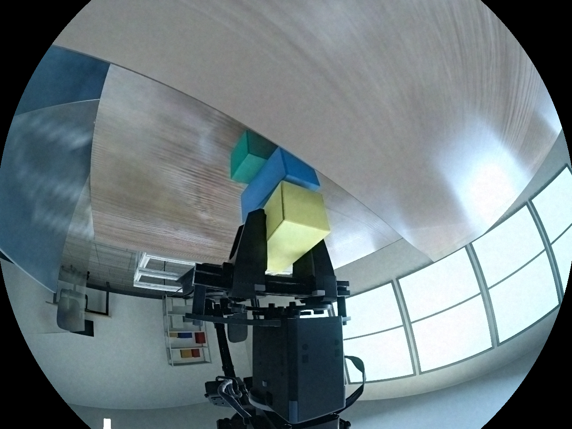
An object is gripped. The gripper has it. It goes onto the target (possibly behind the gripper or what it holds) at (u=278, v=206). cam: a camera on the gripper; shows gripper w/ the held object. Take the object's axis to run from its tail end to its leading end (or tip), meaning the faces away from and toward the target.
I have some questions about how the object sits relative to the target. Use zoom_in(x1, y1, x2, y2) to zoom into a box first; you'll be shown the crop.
zoom_in(220, 140, 360, 280)
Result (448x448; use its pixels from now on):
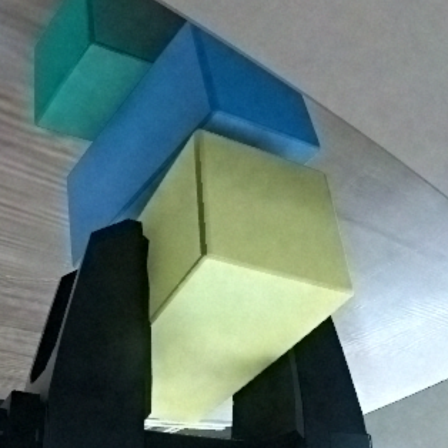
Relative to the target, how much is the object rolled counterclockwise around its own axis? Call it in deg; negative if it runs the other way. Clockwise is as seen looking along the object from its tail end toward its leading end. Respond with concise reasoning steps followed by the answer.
Across its leading end, its midline runs from [130, 226] to [248, 258]
Matched to the target, that would run from [134, 221] to [244, 262]
So it's rolled about 8° counterclockwise
So: 8
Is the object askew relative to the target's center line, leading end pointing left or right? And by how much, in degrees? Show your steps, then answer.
Leading end at [191, 243]
20 mm back along its center line: [195, 324]
If it were straight, that would be at [209, 328]
The difference has a component of 12.0 px left
At about 5.08 px/mm, that's 12.0 / 5.08 = 2.4 mm
Its tail end leans asin(2.4 / 20) = 7° that way, so its leading end points right
So: 7° right
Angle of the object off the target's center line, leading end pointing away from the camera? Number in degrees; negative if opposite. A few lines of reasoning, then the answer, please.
If it were straight, the object would be seen about 60° from end-on
It's seen about 52° from end-on
Its tail end leans 60 - 52 = 8° towards the camera, so its leading end points away from the camera
So: 8
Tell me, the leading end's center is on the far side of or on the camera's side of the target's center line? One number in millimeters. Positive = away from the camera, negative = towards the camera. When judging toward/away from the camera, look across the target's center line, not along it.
-0.3
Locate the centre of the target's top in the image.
[187, 213]
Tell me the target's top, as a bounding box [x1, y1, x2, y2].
[69, 108, 326, 285]
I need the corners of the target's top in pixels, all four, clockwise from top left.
[215, 108], [326, 149], [168, 285], [69, 269]
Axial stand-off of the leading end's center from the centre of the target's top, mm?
7.7 mm
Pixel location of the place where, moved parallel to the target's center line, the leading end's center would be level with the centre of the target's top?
[185, 213]
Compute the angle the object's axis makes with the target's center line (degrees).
11
